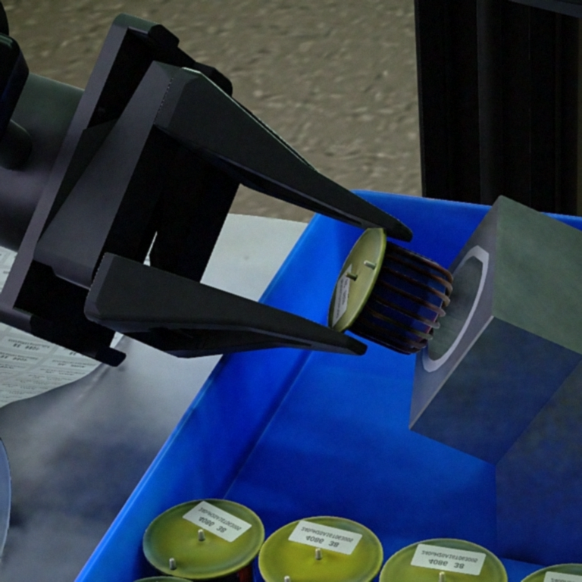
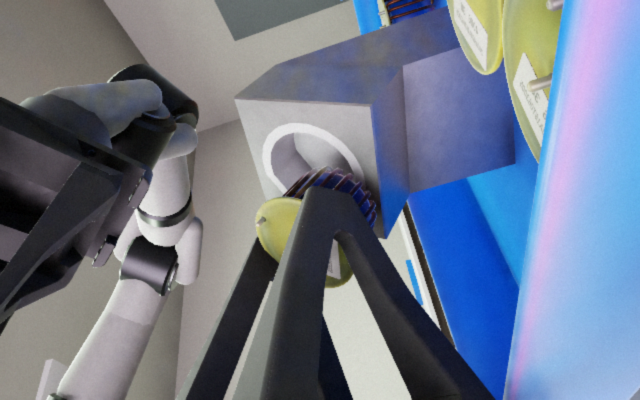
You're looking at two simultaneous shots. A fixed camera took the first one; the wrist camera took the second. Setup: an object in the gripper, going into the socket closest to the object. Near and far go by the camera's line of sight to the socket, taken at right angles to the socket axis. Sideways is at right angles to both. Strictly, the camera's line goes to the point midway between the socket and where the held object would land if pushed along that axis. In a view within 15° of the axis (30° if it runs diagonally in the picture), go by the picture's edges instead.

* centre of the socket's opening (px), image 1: x=454, y=306
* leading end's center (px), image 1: x=432, y=311
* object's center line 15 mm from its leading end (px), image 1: x=388, y=293
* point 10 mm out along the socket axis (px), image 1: x=424, y=293
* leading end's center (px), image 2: x=340, y=199
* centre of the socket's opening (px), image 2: x=311, y=174
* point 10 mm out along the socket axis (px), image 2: x=298, y=191
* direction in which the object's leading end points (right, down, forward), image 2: [0.48, -0.56, 0.68]
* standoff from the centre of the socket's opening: 2 mm
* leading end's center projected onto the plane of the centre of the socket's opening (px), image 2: x=342, y=195
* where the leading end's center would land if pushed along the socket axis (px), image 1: x=438, y=314

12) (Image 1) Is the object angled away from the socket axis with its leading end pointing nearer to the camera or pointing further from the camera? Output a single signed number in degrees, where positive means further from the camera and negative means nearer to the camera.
3

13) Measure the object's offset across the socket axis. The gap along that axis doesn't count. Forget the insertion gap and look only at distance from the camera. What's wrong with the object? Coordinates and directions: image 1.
Too far from the camera.
